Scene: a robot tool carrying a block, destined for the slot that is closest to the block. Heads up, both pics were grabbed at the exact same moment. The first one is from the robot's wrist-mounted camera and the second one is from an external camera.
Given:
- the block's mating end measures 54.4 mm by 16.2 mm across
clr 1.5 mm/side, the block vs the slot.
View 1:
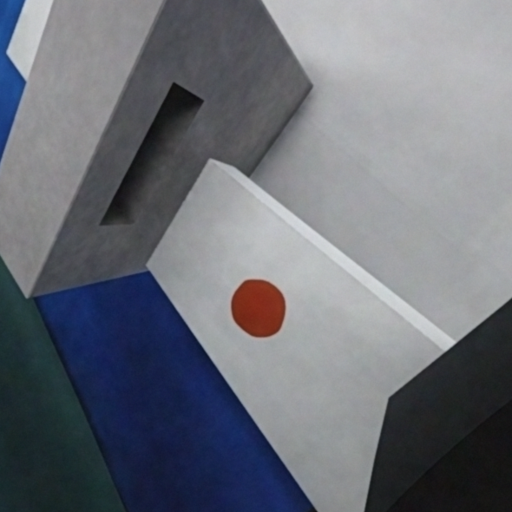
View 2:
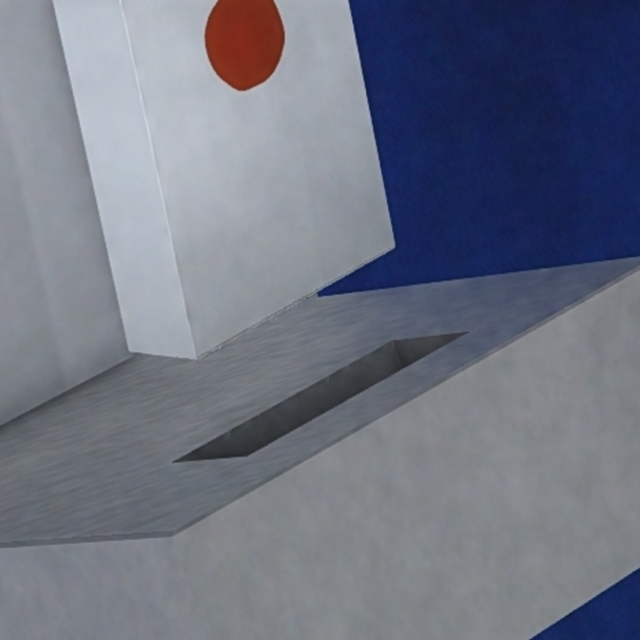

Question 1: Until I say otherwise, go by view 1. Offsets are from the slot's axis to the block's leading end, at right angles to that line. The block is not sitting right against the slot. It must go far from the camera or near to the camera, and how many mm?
Near to the camera, by 25.1 mm.

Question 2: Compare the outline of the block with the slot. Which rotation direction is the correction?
Clockwise

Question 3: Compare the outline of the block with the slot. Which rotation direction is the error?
Counterclockwise

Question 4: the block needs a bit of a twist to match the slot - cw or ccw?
cw

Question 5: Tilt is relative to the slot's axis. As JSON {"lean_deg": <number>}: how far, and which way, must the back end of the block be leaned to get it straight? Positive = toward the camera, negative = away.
{"lean_deg": -10}

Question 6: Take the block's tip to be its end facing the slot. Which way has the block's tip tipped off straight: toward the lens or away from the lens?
Away from the lens, by 10°.

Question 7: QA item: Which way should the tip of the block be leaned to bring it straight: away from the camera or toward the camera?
The tip should be leaned 10° toward the camera.

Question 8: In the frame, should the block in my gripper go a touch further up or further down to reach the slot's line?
up

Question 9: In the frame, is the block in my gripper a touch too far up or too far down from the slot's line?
down
